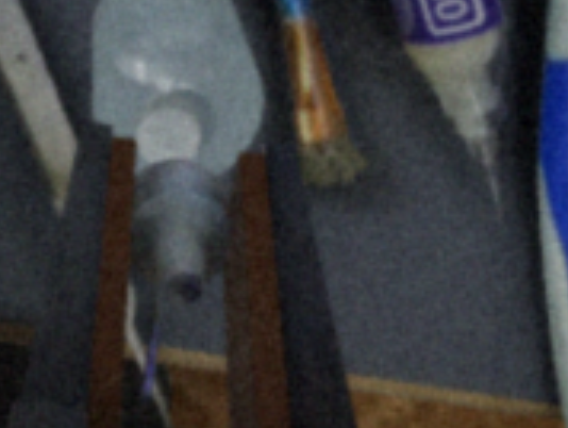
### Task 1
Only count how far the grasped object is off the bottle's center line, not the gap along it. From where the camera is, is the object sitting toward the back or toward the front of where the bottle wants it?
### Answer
front
